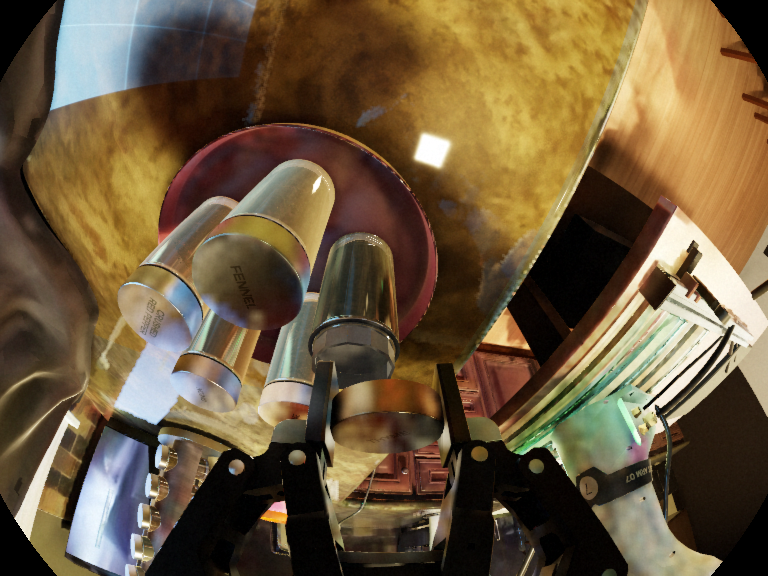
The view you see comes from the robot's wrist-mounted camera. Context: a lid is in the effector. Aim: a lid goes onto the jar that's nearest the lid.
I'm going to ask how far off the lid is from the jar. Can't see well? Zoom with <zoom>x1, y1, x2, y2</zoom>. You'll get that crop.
<zoom>270, 250, 490, 470</zoom>
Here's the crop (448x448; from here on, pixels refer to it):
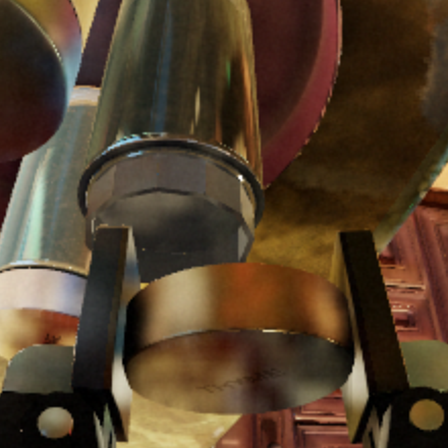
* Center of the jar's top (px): (167, 243)
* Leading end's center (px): (237, 320)
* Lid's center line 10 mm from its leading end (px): (239, 367)
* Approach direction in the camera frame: [-0.02, -0.62, 0.78]
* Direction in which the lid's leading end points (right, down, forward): [-0.03, -0.65, 0.76]
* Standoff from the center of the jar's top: 21 mm
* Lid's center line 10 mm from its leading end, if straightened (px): (238, 366)
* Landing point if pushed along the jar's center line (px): (235, 236)
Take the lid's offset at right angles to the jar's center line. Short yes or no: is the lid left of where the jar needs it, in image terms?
No
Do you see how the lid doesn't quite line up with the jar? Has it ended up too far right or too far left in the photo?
It's ended up too far right.
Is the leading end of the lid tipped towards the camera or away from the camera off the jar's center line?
Towards
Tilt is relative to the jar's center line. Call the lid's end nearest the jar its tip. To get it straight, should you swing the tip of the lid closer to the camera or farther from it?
farther
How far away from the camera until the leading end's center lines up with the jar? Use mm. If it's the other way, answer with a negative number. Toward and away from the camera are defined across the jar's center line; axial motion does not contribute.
3
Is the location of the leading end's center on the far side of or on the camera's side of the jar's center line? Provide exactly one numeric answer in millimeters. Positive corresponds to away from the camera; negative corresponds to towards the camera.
-3
